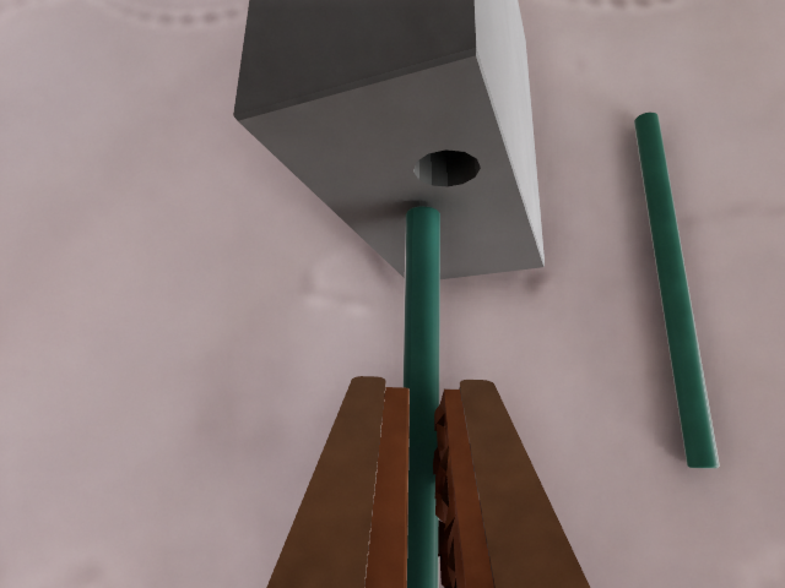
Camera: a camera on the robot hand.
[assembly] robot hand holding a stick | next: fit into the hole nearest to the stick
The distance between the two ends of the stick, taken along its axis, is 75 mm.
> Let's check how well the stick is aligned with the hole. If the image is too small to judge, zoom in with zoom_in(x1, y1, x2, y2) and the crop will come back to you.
zoom_in(240, 90, 620, 470)
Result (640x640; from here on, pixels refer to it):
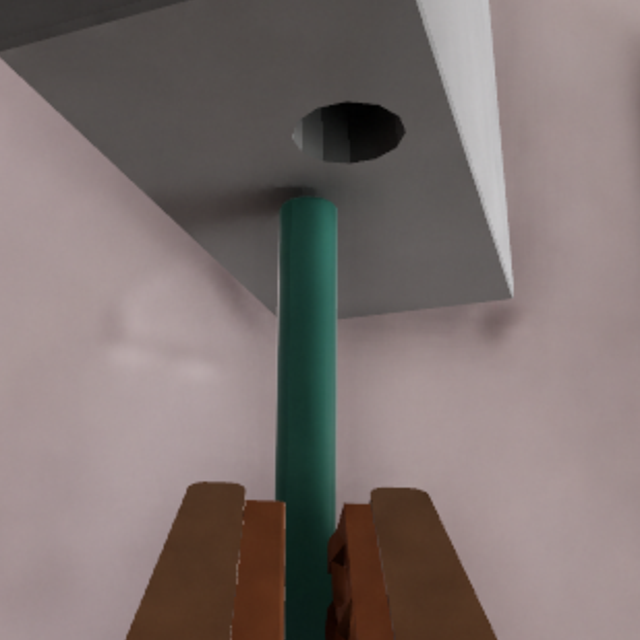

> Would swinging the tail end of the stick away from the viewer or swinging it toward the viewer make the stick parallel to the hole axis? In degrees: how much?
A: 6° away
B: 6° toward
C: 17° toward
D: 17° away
B

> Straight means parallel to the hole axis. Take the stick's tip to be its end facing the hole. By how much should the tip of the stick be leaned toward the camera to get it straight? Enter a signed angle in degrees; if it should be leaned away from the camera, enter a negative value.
-6°

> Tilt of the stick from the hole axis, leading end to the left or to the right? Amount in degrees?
1° right

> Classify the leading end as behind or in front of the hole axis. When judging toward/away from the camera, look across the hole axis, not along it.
behind

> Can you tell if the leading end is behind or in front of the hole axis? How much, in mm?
9.4 mm behind
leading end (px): (308, 205)
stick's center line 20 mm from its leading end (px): (305, 433)
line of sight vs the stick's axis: 68°
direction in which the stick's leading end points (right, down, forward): [0.02, -0.98, 0.22]
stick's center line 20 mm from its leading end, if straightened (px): (309, 429)
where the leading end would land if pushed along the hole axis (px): (308, 194)
